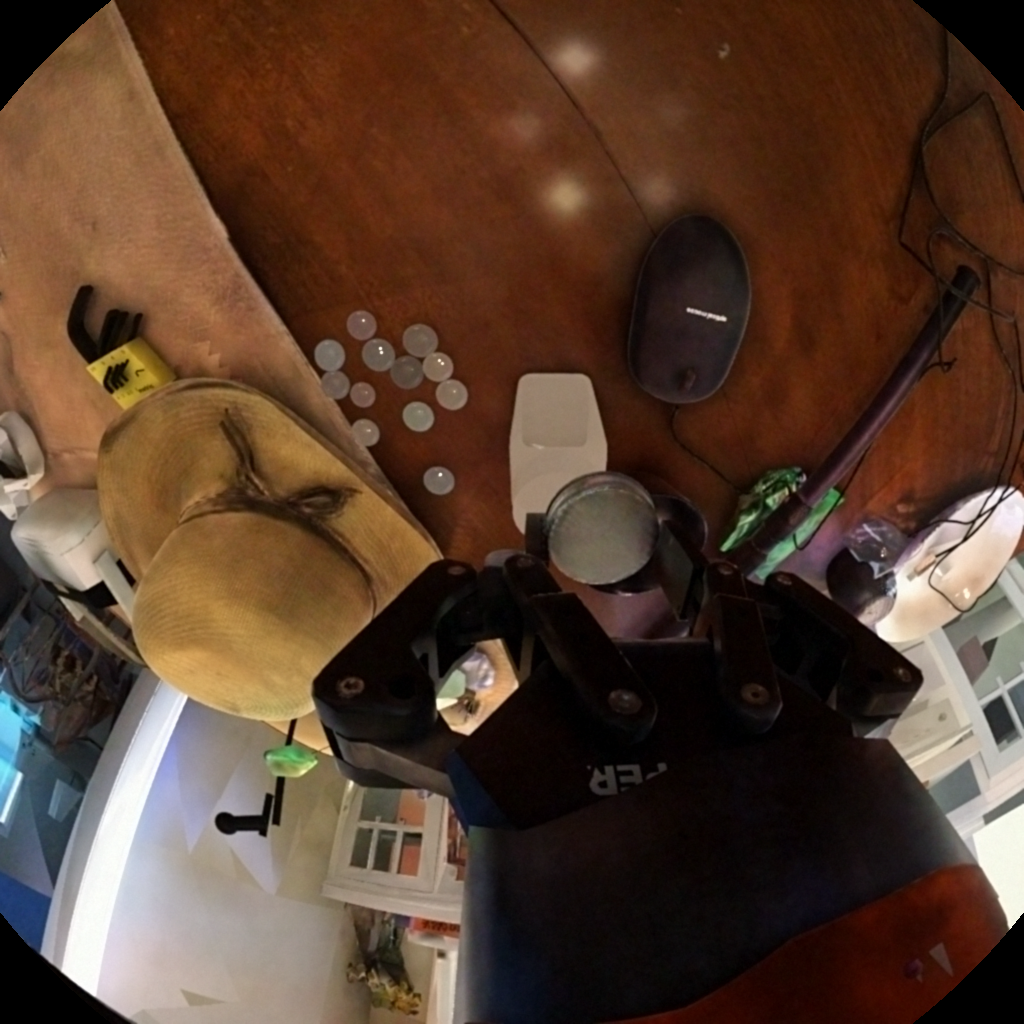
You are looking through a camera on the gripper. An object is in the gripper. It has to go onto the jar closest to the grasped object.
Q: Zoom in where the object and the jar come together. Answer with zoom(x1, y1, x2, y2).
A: zoom(470, 380, 770, 680)
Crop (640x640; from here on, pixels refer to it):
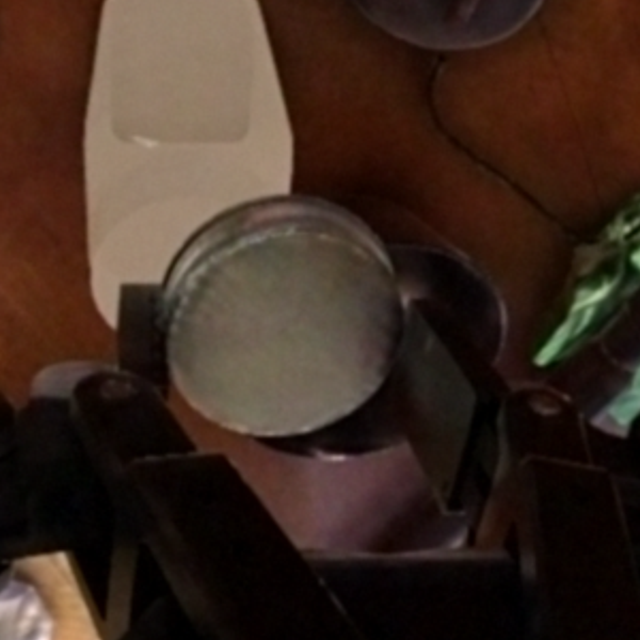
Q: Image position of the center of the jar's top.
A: (190, 281)
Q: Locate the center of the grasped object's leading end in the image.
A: (277, 305)
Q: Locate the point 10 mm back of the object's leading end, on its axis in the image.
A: (285, 335)
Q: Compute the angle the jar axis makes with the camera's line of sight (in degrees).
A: 39°
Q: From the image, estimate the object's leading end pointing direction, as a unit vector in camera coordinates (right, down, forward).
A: [0.02, -0.49, 0.87]
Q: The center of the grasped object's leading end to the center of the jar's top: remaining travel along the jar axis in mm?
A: 9 mm
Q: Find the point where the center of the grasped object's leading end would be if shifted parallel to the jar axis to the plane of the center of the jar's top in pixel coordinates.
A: (272, 274)
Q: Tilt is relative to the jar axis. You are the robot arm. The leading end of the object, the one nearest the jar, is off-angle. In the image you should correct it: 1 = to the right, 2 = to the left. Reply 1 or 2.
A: 1
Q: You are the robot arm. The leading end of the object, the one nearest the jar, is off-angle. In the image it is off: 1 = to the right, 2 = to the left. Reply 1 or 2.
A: 2
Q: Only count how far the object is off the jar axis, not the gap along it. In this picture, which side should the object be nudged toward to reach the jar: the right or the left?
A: It should be nudged toward the left.
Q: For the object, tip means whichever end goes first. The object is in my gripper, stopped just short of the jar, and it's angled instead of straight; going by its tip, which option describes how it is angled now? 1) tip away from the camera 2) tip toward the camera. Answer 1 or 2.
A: 1
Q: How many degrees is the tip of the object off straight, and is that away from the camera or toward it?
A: 9°, away from the camera
